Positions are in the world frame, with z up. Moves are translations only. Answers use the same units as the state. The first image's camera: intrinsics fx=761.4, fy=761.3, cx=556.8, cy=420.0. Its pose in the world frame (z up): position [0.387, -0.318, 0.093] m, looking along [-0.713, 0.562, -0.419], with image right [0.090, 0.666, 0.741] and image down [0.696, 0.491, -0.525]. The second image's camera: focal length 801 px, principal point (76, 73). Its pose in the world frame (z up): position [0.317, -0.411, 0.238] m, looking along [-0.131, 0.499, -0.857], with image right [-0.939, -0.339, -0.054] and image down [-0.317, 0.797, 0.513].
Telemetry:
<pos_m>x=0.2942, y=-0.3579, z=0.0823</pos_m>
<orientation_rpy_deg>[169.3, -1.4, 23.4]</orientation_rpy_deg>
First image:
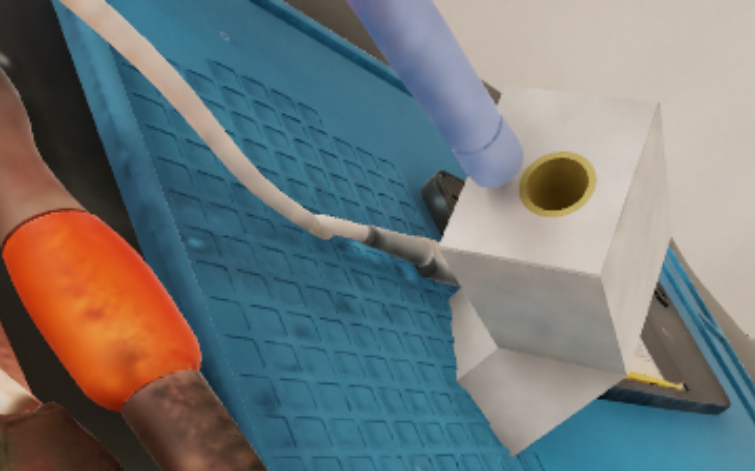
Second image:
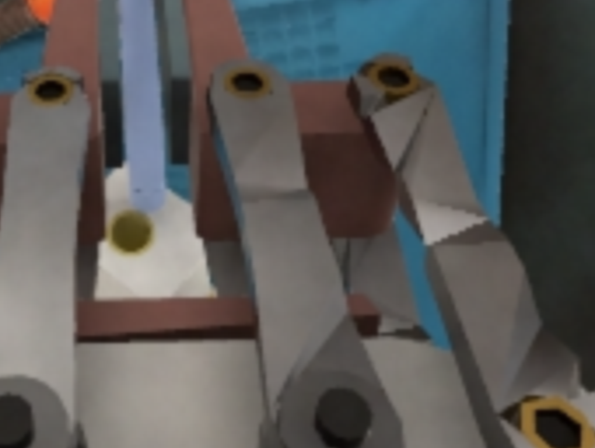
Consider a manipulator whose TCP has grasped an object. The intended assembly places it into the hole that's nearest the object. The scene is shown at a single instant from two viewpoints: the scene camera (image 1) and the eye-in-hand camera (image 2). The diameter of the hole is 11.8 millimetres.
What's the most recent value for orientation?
[169.3, -1.4, 23.4]
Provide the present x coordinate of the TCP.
0.2942 m
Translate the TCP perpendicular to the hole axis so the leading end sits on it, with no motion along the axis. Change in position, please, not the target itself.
x=0.0036, y=0.0058, z=0.0077
